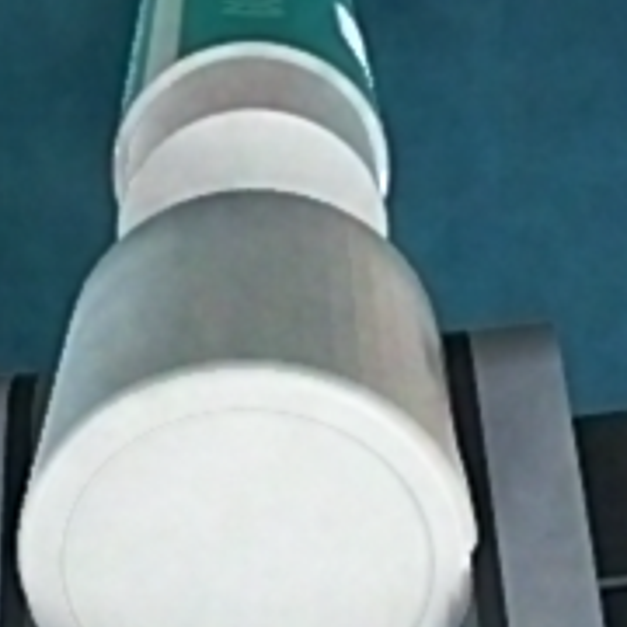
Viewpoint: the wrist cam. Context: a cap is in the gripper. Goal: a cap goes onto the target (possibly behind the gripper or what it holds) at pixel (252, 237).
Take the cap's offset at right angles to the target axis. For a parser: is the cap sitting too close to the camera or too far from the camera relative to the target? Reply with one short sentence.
It is too close to the camera.

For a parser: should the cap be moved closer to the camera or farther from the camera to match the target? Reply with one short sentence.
It should be moved farther from the camera.

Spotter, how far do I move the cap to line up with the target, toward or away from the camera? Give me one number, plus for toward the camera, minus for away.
-2 mm
